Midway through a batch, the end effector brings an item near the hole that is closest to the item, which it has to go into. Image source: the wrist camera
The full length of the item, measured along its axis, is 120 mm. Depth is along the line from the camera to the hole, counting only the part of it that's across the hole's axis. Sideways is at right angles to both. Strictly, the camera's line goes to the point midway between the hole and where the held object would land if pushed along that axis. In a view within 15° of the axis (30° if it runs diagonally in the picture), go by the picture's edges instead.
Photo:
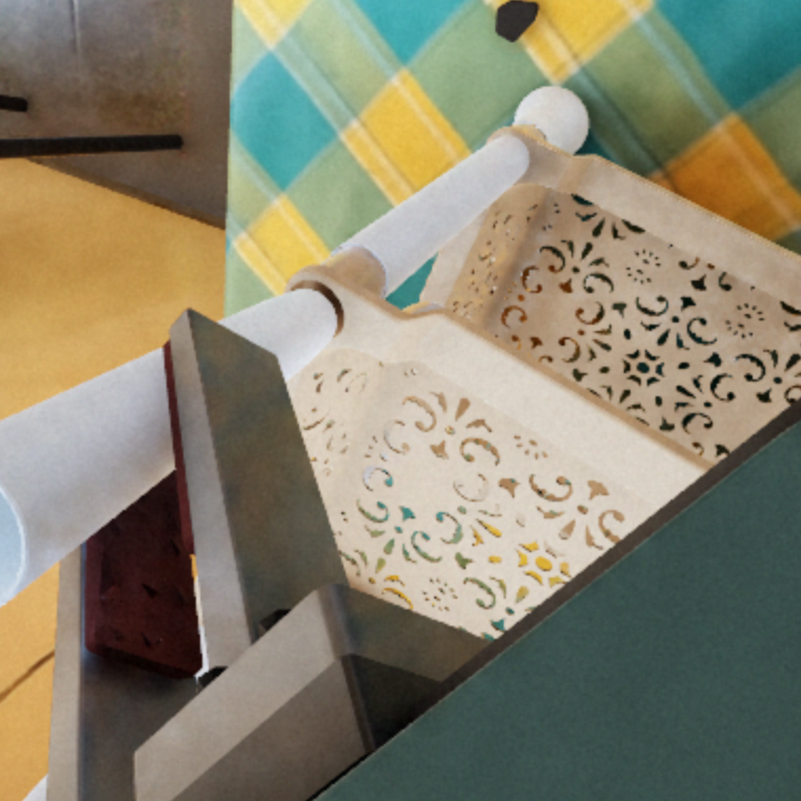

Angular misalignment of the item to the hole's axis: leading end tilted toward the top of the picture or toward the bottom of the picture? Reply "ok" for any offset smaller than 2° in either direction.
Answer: Down

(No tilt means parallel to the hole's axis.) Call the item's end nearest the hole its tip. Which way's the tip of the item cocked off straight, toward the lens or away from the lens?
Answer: Away

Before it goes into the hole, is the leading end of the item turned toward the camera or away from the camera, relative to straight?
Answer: away

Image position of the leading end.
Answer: [306, 319]

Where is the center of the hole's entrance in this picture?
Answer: [315, 310]

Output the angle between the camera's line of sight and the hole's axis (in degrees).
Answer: 41

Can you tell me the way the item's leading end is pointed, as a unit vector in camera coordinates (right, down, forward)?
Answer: [0.28, -0.18, 0.94]

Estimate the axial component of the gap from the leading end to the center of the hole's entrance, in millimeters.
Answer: 5.1

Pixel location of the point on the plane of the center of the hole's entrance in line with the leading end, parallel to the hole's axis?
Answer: [317, 311]

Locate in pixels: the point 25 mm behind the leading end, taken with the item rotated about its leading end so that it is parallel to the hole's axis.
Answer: [245, 367]

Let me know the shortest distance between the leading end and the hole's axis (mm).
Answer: 0.6
